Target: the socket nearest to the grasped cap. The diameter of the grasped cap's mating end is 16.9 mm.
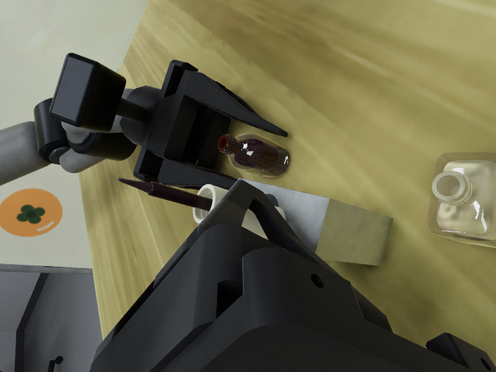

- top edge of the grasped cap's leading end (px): (278, 207)
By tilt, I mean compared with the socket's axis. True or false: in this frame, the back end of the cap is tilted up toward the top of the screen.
True
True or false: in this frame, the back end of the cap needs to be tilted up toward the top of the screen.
False
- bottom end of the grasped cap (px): (274, 223)
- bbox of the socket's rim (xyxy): [254, 193, 278, 227]
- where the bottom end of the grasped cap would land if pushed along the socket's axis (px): (276, 223)
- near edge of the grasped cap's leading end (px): (285, 225)
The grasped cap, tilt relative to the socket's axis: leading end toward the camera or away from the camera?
toward
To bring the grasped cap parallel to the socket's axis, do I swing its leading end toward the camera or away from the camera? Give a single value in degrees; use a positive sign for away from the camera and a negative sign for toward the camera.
4
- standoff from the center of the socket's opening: 1.6 mm
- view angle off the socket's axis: 46°
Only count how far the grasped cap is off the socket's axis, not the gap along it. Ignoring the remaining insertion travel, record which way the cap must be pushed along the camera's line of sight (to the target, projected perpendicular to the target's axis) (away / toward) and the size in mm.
Away, 9.1 mm
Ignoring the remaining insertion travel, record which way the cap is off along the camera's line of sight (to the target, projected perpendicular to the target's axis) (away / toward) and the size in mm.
Toward, 9.1 mm
